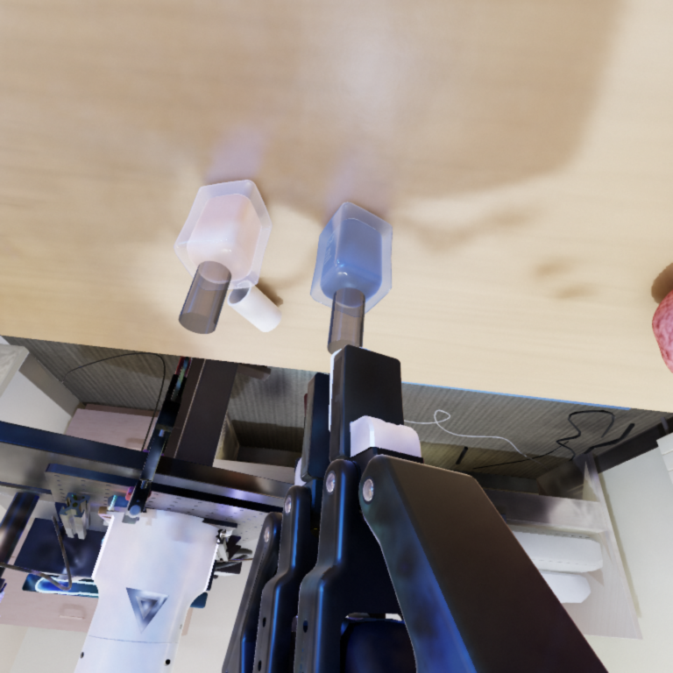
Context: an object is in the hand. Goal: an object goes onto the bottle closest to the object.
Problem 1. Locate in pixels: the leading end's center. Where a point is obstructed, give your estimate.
x=354, y=359
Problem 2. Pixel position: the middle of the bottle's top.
x=344, y=349
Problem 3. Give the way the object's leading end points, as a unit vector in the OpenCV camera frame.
[0.03, -0.82, 0.57]
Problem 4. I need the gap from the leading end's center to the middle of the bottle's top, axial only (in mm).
3.8 mm
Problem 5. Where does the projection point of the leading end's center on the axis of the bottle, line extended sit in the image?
x=343, y=358
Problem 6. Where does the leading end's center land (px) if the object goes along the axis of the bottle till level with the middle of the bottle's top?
x=354, y=350
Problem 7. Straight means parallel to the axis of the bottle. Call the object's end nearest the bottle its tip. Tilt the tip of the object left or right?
Right
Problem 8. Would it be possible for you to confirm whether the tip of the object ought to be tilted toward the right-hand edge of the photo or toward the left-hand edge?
It ought to be tilted toward the right-hand edge.
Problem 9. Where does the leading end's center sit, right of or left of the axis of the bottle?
right
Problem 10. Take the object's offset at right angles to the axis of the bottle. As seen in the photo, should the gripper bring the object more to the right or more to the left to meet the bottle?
It should bring it more to the left.
